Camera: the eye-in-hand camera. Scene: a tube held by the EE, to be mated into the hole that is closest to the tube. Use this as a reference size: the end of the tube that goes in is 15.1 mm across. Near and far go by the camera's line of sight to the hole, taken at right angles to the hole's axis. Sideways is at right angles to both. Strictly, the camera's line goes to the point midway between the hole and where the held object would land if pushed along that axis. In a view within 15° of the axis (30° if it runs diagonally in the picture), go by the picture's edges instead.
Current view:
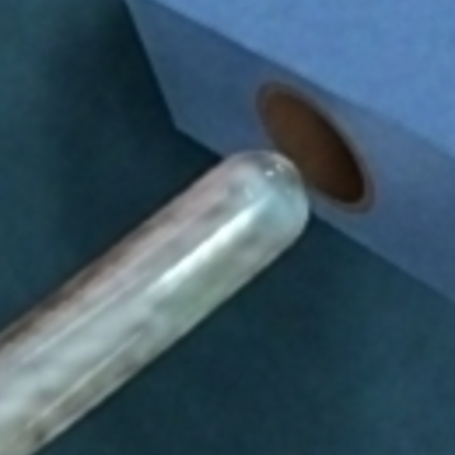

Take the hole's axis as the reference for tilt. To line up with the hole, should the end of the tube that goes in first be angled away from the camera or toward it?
toward
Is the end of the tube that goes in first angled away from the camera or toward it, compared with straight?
away
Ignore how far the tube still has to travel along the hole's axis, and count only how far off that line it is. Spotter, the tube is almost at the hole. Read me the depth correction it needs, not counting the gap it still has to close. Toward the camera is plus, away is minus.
-3 mm
